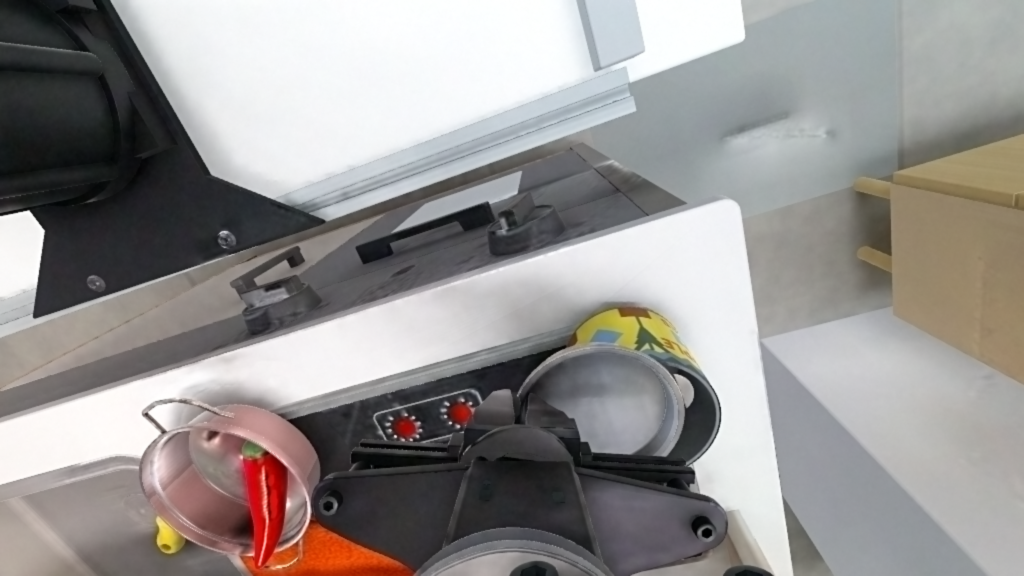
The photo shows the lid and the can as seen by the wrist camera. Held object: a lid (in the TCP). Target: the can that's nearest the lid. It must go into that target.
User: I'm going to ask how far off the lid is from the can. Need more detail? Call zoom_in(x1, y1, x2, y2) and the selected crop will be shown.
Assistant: zoom_in(390, 170, 790, 570)
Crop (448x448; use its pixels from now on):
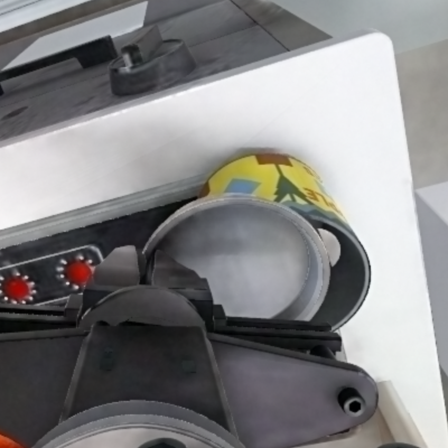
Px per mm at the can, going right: 2.7
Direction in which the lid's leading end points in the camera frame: [0.04, -0.37, 0.93]
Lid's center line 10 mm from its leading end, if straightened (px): x=232, y=282
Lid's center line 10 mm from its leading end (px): x=233, y=282
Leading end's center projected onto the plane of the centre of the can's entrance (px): x=226, y=249
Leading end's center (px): x=229, y=263
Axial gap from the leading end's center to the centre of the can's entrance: 8.6 mm

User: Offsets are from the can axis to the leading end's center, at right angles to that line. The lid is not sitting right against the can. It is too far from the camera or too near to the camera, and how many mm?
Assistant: Too near to the camera, by 21.5 mm.
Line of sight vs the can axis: 41 degrees
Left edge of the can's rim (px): x=211, y=299
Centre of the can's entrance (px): x=286, y=283

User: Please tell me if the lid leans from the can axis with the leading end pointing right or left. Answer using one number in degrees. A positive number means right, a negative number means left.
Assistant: -1
